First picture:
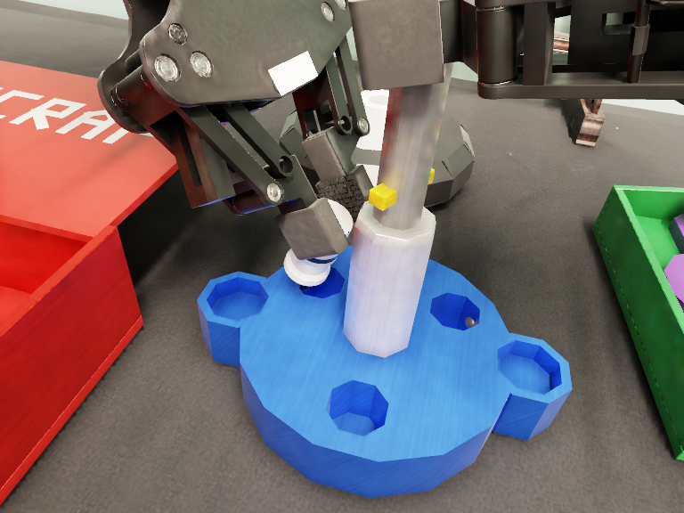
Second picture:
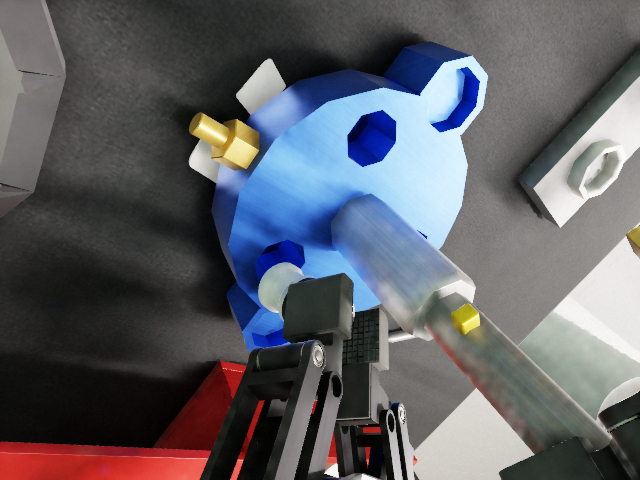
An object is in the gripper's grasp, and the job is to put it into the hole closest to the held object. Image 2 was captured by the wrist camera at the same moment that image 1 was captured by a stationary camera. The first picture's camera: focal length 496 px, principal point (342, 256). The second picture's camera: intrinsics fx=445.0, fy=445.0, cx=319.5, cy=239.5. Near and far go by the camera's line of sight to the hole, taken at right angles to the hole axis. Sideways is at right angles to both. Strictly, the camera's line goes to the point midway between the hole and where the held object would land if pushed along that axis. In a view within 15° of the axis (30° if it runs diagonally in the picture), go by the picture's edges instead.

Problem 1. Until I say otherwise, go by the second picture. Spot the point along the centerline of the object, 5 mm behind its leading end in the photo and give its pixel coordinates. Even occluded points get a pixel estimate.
(285, 289)
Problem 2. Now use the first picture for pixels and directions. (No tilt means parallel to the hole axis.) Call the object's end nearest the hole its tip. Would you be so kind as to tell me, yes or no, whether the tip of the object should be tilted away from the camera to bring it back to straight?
No
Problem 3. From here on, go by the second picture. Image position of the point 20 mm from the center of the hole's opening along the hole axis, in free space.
(302, 297)
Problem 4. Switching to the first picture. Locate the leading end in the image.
(305, 269)
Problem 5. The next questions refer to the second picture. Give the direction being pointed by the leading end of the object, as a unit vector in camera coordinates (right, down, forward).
[-0.63, -0.32, 0.70]
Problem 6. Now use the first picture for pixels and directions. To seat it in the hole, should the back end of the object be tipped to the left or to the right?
left
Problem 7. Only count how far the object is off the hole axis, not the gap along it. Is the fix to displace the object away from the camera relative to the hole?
No
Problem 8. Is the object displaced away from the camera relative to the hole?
Yes
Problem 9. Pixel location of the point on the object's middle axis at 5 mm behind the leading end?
(308, 261)
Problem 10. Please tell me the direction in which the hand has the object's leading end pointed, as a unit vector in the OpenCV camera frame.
[-0.32, 0.62, 0.72]
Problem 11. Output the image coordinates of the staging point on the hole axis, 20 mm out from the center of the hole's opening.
(322, 241)
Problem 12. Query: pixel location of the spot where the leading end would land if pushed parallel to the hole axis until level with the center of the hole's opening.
(304, 278)
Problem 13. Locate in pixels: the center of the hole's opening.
(320, 280)
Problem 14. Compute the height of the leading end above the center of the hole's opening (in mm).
4.9 mm
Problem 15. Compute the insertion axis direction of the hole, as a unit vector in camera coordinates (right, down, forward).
[-0.07, 0.76, 0.64]
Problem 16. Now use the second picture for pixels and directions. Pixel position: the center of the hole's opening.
(280, 262)
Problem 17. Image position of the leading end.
(277, 284)
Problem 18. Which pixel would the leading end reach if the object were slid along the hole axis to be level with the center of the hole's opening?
(272, 276)
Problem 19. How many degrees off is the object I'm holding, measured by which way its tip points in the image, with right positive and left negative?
-17°
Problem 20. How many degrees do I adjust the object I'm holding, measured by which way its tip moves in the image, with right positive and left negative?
17°
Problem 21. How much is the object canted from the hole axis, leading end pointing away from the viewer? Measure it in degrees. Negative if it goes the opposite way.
4
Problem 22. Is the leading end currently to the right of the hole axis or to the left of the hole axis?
left
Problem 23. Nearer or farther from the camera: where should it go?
nearer
